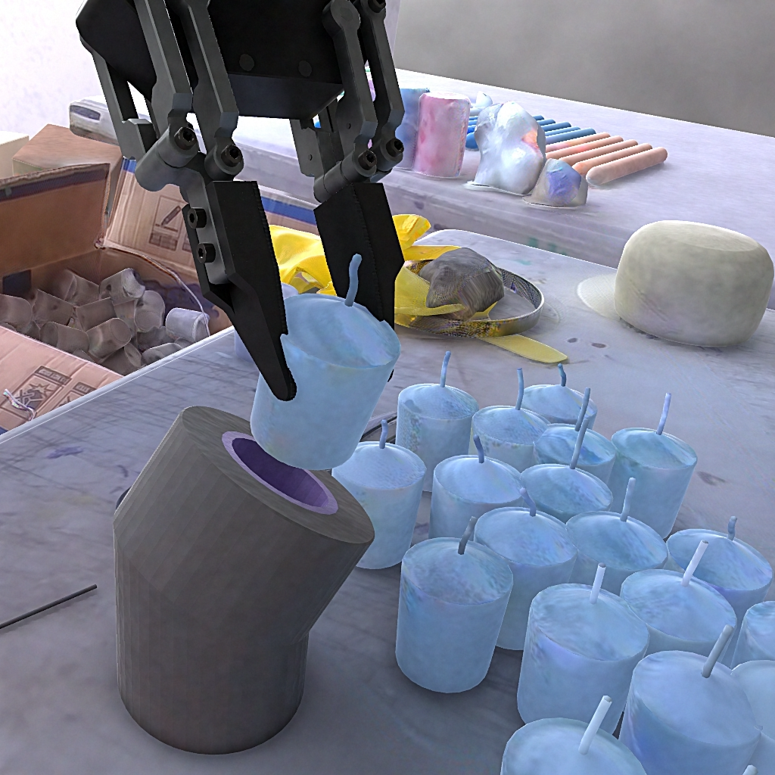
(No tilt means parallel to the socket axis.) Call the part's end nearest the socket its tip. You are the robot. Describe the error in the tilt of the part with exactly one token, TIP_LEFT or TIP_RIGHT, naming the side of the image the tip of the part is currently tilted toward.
TIP_RIGHT
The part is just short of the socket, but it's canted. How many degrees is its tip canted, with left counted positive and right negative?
-12°
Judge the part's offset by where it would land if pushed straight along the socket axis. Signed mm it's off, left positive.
0.8 mm
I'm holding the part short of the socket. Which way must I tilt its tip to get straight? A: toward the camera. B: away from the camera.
A
